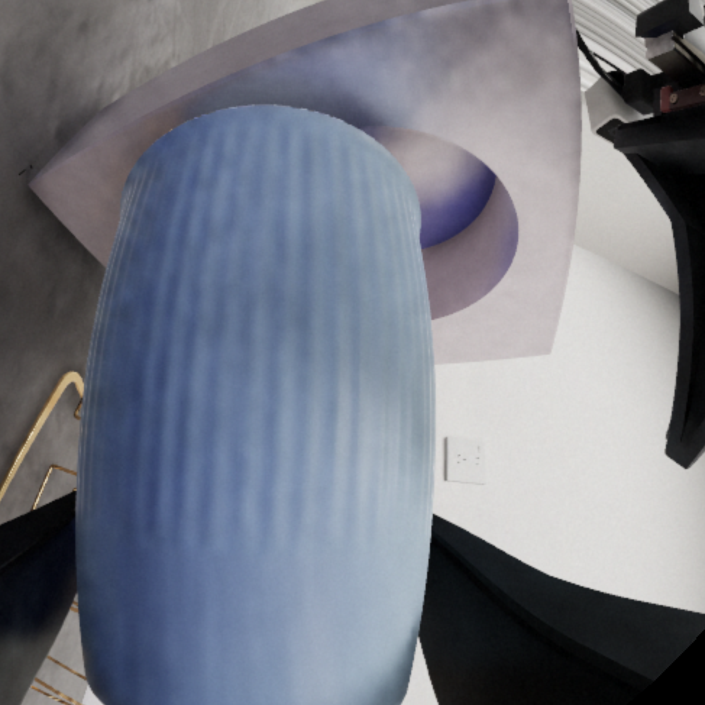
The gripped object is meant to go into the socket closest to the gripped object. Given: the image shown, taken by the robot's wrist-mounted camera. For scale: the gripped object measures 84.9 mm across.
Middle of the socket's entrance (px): [381, 249]
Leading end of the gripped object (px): [268, 240]
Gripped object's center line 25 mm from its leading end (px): [264, 316]
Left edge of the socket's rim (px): [247, 222]
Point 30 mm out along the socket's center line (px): [373, 333]
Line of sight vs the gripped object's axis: 47°
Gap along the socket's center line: 11 mm
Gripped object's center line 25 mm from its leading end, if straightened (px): [243, 314]
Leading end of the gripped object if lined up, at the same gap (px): [378, 277]

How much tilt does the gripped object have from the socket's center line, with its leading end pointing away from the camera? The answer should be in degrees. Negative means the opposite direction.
1

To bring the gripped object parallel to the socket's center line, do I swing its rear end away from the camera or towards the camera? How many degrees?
1° away

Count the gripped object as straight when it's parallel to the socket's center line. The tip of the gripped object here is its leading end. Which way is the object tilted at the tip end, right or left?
Left

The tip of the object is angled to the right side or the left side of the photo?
It is angled to the left side.

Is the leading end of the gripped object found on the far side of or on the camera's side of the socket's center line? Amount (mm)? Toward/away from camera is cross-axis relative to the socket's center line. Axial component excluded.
6 mm to the camera's side
